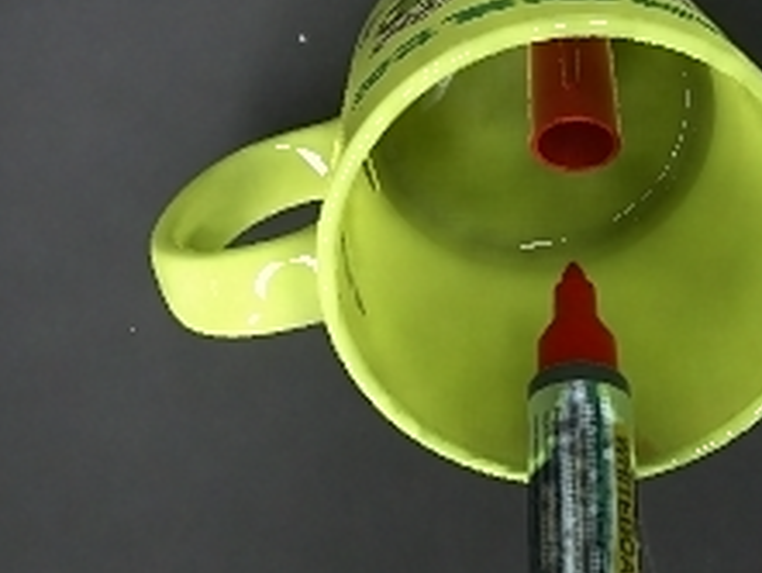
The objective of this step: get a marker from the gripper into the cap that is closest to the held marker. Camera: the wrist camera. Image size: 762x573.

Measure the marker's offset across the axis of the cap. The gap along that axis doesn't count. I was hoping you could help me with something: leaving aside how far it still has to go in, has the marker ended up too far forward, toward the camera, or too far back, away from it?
forward

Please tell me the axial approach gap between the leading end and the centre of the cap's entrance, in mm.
30

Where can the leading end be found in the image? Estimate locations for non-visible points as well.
[573, 262]

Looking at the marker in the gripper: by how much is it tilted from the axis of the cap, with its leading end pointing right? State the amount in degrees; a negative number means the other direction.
-0.4

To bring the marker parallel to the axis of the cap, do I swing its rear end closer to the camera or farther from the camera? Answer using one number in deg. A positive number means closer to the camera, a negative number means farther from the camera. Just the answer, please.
-3.2

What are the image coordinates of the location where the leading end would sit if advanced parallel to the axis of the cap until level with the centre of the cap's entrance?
[566, 137]

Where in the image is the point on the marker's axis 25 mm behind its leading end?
[578, 378]

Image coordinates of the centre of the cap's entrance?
[576, 145]

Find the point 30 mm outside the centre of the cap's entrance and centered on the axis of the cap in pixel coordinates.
[583, 269]
